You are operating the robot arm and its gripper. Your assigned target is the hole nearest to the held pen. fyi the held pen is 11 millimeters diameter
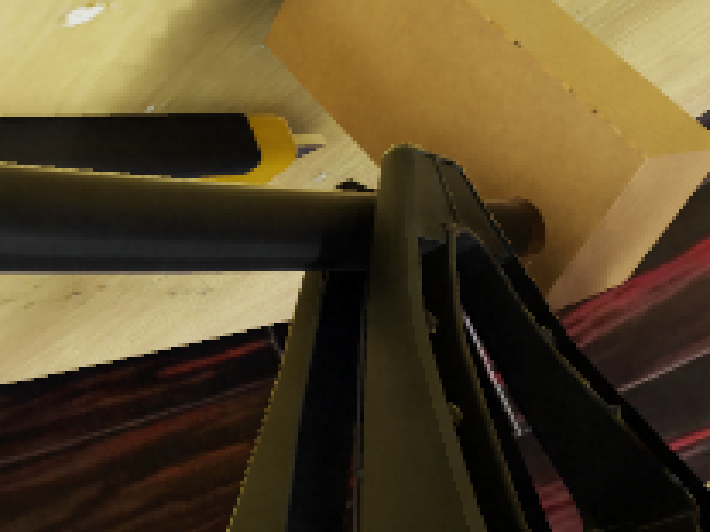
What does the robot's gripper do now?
Tilt the held pen's rear end 7° toward the bottom of the picture, pivoting on its leading end. Move the held pen 1 mm away from the viewer. Then slide it straight in.
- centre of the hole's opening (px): [515, 231]
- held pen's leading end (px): [508, 232]
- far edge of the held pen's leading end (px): [483, 238]
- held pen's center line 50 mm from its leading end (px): [302, 229]
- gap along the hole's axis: 4 mm
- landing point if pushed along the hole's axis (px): [519, 229]
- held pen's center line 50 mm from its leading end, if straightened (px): [309, 276]
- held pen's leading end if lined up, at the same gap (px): [504, 234]
